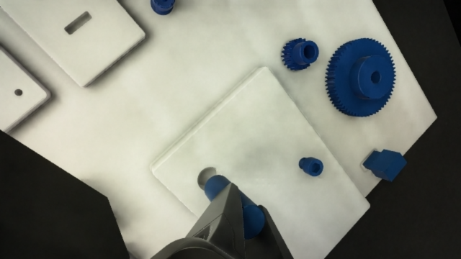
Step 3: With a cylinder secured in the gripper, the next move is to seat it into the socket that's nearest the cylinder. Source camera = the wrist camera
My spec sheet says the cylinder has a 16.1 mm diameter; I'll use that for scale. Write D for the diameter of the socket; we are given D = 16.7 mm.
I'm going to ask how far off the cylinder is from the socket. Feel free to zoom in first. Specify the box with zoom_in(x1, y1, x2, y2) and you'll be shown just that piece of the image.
zoom_in(170, 140, 270, 240)
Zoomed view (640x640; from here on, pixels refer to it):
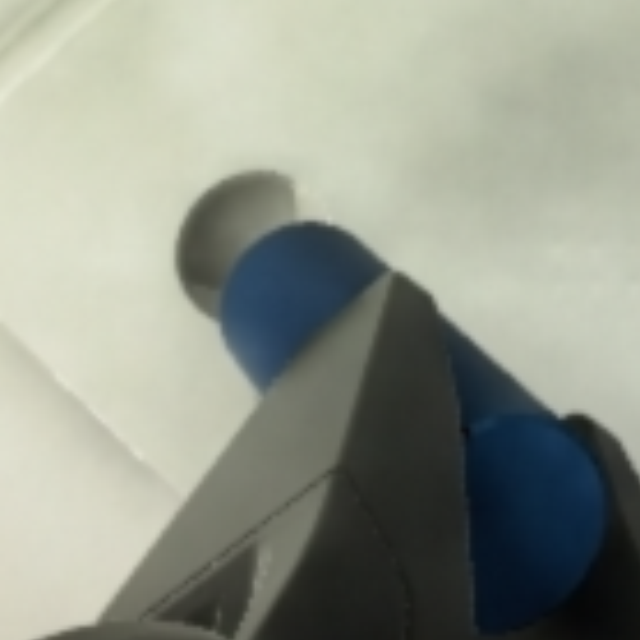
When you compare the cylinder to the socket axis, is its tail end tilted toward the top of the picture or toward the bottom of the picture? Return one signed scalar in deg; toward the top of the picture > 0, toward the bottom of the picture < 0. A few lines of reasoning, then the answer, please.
Leading end at (300, 303)
30 mm back along its center line: (410, 423)
If it were straight, that would be at (403, 419)
The difference has a component of 5.2 px toward the bottom of the picture
At about 12.18 px/mm, that's 5.2 / 12.18 = 0.4 mm
Its tail end leans asin(0.4 / 30) = 1° that way, so its leading end points toward the top of the picture
Final answer: -1
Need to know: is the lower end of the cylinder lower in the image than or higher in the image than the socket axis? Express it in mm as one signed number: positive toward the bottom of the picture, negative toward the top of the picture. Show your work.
Leading end at (300, 303), socket at (255, 250)
Gap along the axis ≈ 22.5 mm
Pushed straight in, it lands at (242, 238)
Its miss has a component of 13.1 px toward the top of the picture
Scale that way ≈ 9.22 px/mm
Offset = 13.1 / 9.22 = 1.4 mm
Final answer: -1.4
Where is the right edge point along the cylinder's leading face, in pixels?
(381, 294)
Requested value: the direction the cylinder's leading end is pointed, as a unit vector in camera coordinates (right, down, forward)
[-0.33, -0.13, 0.93]
